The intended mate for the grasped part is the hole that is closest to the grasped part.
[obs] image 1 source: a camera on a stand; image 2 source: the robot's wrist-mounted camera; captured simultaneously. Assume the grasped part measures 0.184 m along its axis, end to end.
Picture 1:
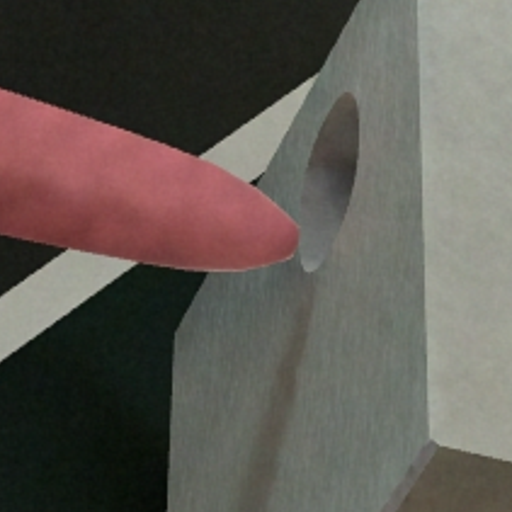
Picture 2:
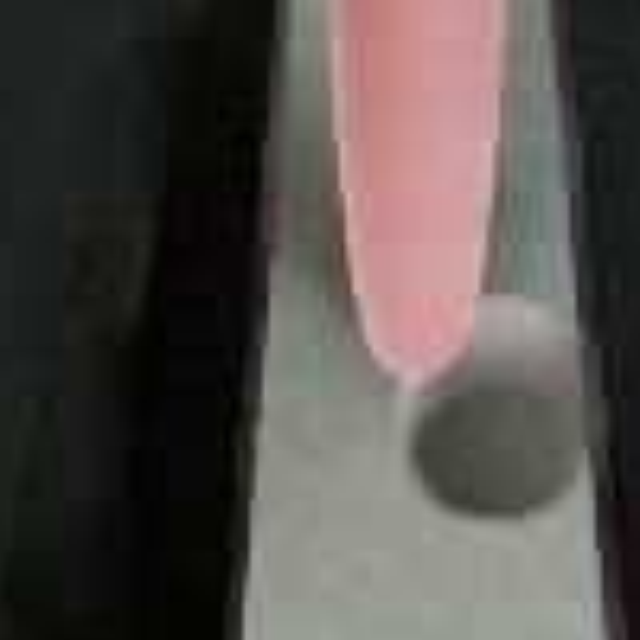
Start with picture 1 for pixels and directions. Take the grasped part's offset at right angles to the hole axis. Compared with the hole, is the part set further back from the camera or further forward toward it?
Further forward

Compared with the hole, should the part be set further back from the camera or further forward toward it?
Further back

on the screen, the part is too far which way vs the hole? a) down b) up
a

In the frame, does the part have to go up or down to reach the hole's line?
It has to go up in the frame.
